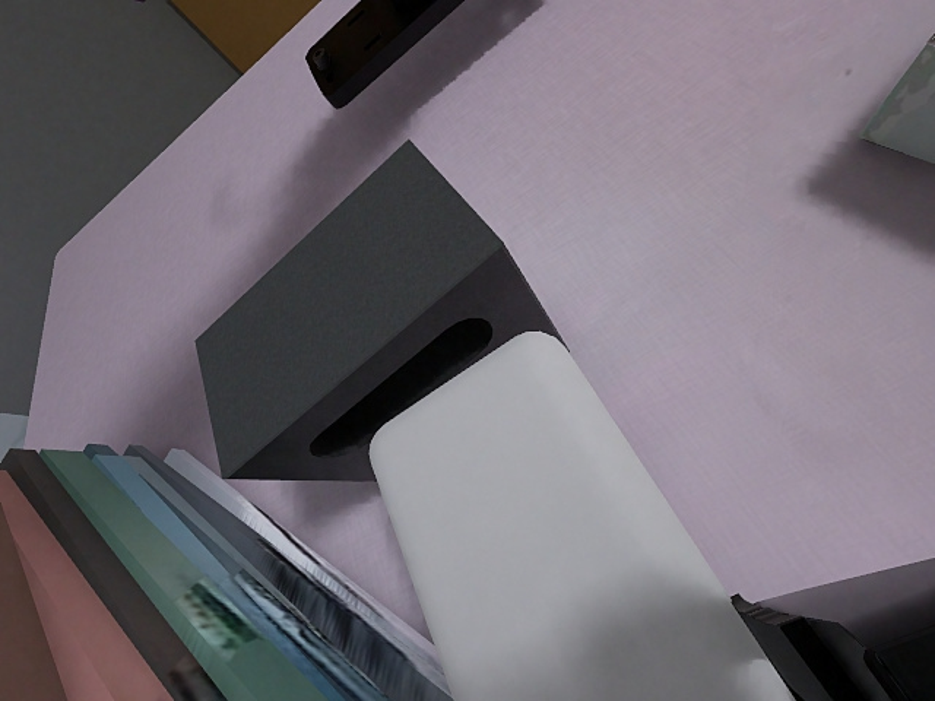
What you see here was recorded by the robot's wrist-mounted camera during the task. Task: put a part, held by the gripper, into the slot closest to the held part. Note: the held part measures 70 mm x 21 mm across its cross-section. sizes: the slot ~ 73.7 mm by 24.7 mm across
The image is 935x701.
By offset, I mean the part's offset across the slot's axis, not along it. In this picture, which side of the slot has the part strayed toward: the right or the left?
It has strayed toward the right.
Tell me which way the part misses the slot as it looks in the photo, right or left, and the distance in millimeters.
Right, 15 millimeters
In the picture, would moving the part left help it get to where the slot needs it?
Yes
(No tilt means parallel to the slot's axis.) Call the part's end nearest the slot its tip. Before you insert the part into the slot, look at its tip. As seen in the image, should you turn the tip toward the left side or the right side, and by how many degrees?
The left side, 5 degrees
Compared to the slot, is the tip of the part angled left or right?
Right.
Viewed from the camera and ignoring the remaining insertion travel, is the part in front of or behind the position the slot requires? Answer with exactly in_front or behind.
in_front
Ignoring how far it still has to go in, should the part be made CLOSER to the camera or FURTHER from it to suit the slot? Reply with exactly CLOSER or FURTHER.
FURTHER
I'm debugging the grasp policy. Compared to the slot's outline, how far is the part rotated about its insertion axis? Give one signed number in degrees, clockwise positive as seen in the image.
-3°
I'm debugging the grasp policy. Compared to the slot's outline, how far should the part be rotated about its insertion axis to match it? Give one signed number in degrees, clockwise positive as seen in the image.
3°
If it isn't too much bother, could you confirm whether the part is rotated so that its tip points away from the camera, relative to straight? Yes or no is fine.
No
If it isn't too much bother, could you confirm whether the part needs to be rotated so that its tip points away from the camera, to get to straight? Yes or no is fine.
Yes
